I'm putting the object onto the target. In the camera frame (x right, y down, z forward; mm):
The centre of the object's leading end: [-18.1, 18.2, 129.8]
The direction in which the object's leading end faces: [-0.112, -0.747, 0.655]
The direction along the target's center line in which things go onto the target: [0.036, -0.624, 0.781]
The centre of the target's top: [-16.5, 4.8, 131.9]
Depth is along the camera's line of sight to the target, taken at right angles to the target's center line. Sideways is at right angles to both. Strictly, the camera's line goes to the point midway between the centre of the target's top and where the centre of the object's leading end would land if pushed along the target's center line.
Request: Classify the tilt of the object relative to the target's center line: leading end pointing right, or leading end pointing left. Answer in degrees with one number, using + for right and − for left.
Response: -10

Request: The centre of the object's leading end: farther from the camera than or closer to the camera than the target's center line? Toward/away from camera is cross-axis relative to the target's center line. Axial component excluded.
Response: farther

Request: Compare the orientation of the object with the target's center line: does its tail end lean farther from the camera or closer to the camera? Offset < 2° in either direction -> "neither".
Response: farther
